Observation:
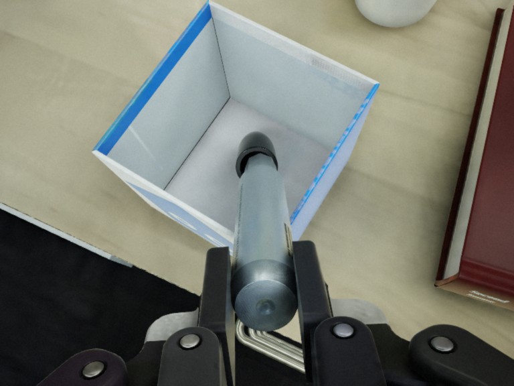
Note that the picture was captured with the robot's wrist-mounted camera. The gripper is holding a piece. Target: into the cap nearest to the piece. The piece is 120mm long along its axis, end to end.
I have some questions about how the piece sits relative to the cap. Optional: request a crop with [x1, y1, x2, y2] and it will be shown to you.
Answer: [200, 130, 300, 230]
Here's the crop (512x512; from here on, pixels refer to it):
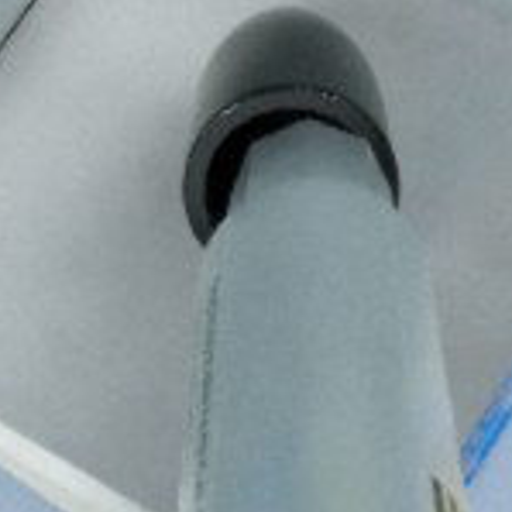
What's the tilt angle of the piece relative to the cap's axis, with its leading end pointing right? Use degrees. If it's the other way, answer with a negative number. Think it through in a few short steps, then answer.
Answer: Leading end at (310, 196)
50 mm back along its center line: (315, 399)
If it were straight, that would be at (322, 390)
The difference has a component of 7.1 px left
At about 12.31 px/mm, that's 7.1 / 12.31 = 0.6 mm
Its rear end leans asin(0.6 / 50) = 1° that way, so its leading end points right
=> 1
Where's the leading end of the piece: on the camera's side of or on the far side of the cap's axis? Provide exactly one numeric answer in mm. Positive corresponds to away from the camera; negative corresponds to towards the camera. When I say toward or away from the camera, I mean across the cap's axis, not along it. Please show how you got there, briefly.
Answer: Leading end at (310, 196), cap at (291, 192)
Gap along the axis ≈ 0.6 mm
Pushed straight in, it lands at (310, 194)
Its miss has a component of 2.7 px away from the camera
Scale that way ≈ 9.38 px/mm
Offset = 2.7 / 9.38 = 0.3 mm
=> 0.3
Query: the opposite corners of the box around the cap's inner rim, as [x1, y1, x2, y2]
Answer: [204, 107, 379, 273]
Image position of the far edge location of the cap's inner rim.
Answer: (295, 275)
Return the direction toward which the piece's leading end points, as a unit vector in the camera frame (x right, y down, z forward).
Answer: [0.00, -0.38, 0.92]
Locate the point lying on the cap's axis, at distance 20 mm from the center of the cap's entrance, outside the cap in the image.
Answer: (294, 259)
